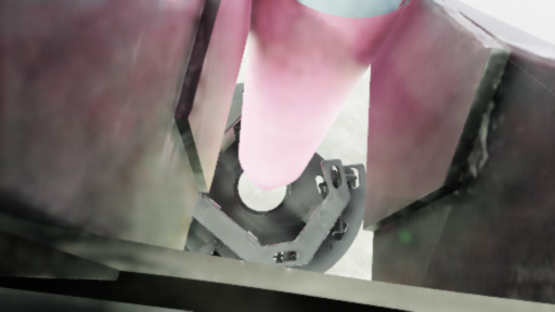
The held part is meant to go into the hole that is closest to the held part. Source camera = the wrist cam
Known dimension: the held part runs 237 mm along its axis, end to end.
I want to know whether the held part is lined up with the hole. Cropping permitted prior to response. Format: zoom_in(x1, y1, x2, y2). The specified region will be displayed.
zoom_in(210, 120, 330, 240)
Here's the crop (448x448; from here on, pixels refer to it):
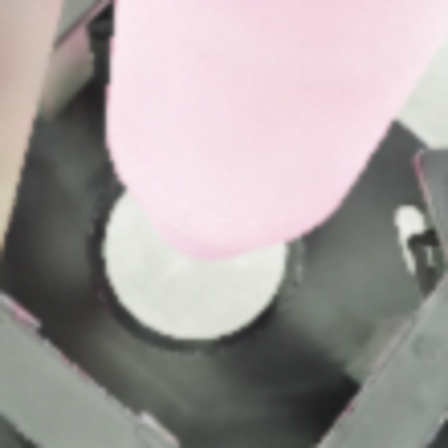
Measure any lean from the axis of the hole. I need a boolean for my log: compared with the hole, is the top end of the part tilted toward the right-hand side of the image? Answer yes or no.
yes
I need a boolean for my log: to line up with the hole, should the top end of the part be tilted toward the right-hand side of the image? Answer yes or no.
no
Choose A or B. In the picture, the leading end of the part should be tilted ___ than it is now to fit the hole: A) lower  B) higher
B
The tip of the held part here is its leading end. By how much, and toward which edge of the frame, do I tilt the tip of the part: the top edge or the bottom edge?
10.0° toward the top edge
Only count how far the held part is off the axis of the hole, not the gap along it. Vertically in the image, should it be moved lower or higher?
Lower
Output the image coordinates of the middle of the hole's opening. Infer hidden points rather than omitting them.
(194, 247)
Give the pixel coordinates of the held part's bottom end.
(208, 207)
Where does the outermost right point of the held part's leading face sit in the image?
(266, 208)
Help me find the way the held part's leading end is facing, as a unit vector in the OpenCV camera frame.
[-0.12, 0.32, 0.94]
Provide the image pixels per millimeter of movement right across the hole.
6.7
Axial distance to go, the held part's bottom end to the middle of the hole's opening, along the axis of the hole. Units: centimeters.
Unclear from nearly end-on: about 0 to 2.1 cm. A look from the side would settle it.
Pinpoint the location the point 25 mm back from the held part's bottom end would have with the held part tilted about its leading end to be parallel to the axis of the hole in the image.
(219, 187)
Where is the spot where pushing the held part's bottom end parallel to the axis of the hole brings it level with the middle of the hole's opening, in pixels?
(204, 215)
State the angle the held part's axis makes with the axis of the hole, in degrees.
10.2
